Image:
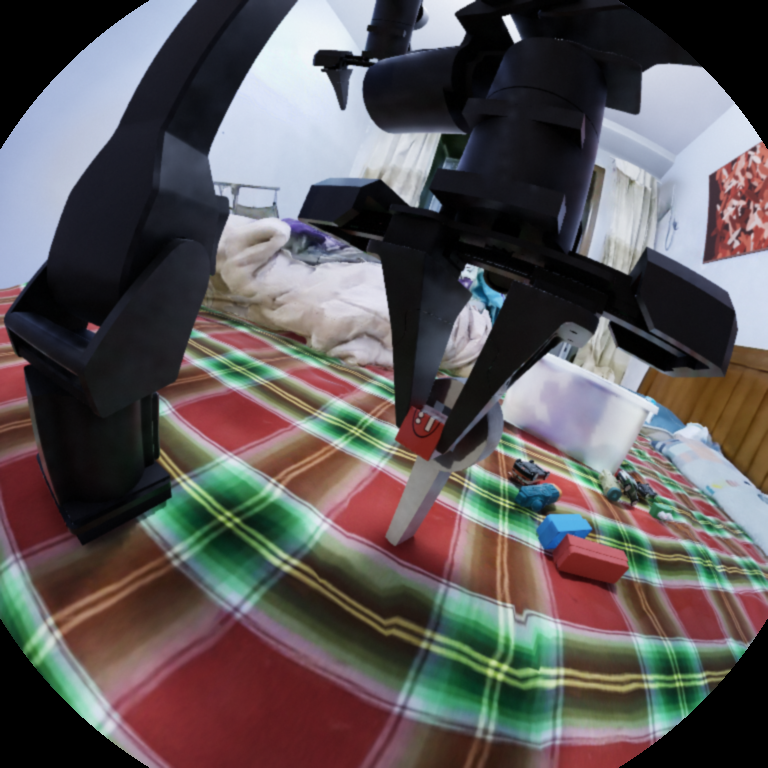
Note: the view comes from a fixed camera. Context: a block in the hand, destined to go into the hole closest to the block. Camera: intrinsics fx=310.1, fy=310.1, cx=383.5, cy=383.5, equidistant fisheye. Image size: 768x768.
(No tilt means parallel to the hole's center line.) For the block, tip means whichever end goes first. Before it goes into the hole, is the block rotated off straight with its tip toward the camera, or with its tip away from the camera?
It's rotated with its tip away from the camera.
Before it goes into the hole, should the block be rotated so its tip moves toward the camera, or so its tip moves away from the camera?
It should be rotated so its tip moves toward the camera.
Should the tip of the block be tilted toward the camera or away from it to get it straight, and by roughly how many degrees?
Toward the camera, 12.2°
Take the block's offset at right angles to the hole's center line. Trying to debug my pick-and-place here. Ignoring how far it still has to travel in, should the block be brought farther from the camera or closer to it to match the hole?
Closer
